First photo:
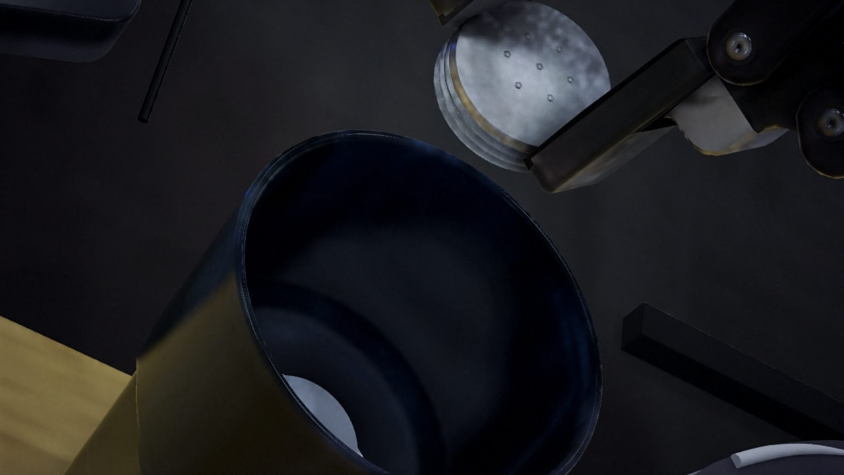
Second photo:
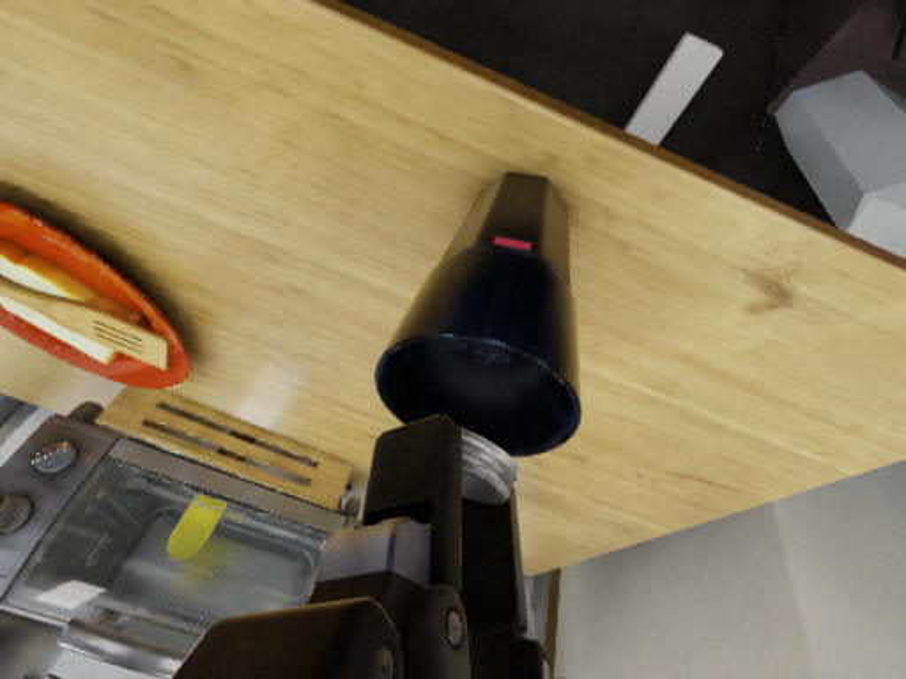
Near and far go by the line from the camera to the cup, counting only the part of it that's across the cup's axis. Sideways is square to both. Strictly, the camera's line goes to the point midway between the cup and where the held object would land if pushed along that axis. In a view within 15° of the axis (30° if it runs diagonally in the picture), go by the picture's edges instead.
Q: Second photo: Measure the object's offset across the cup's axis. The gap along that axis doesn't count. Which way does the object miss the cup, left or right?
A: right
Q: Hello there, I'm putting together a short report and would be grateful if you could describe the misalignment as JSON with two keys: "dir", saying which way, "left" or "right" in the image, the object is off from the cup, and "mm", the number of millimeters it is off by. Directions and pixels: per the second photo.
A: {"dir": "right", "mm": 0.7}
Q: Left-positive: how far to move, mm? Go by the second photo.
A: 0.7 mm
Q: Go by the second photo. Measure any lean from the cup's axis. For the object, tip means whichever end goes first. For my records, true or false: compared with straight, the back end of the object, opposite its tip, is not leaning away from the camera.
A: False
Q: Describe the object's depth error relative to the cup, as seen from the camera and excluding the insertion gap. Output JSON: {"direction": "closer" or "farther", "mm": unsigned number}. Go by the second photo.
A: {"direction": "closer", "mm": 26.9}
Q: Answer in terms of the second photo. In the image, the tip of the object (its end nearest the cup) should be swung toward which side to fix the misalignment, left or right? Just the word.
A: left
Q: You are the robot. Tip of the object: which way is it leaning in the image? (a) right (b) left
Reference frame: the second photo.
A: a
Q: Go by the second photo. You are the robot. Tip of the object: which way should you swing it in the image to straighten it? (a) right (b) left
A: b
